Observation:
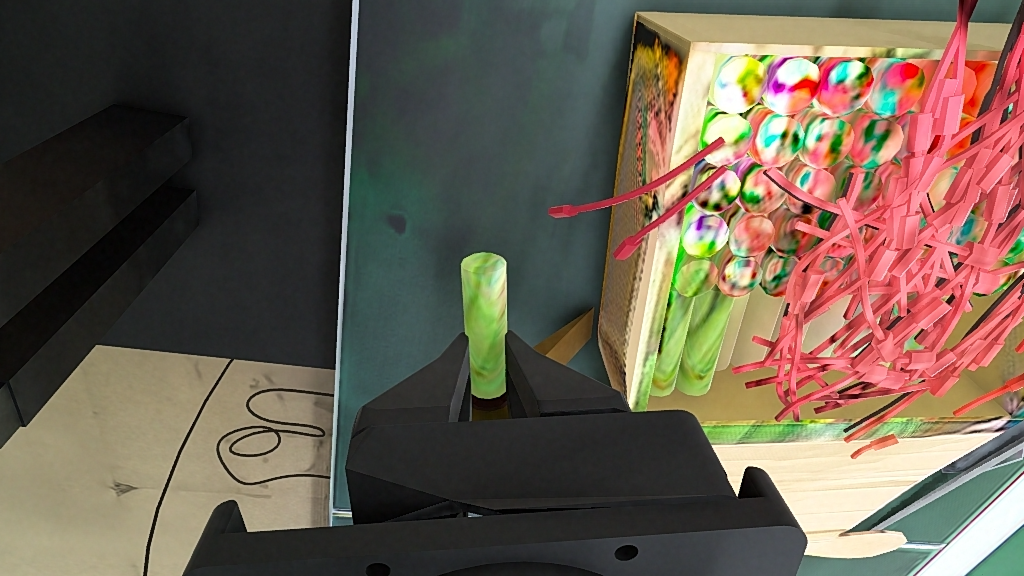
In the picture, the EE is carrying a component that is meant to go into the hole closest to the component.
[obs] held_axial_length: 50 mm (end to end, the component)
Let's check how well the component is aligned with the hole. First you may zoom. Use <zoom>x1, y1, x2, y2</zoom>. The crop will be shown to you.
<zoom>380, 260, 560, 440</zoom>
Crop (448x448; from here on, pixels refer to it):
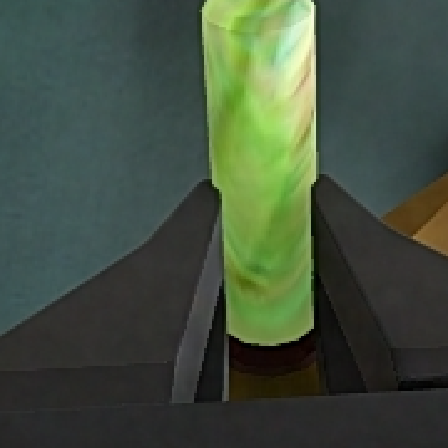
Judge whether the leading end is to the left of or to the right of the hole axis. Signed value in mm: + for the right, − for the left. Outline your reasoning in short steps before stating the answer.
Leading end at (269, 319), hole at (270, 329)
Gap along the axis ≈ 1.9 mm
Pushed straight in, it lands at (269, 329)
Its miss has a component of 0.4 px to the left
Scale that way ≈ 7.06 px/mm
Offset = 0.4 / 7.06 = 0.1 mm
So: -0.1
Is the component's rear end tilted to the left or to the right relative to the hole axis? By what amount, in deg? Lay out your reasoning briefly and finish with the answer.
Leading end at (269, 319)
30 mm back along its center line: (262, 137)
If it were straight, that would be at (265, 148)
The difference has a component of 2.6 px to the left
At about 7.71 px/mm, that's 2.6 / 7.71 = 0.3 mm
Its rear end leans asin(0.3 / 30) = 1° that way, so its leading end points to the right
So: 1° left
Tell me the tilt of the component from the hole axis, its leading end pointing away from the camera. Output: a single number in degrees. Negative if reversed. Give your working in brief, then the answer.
Leading end at (269, 319)
30 mm back along its center line: (262, 137)
If it were straight, that would be at (265, 148)
The difference has a component of 11.5 px further from the camera
At about 4.6 px/mm, that's 11.5 / 4.6 = 2.5 mm
Its rear end leans asin(2.5 / 30) = 5° that way, so its leading end points nearer to the camera
So: -5
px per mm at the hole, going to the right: 7.1
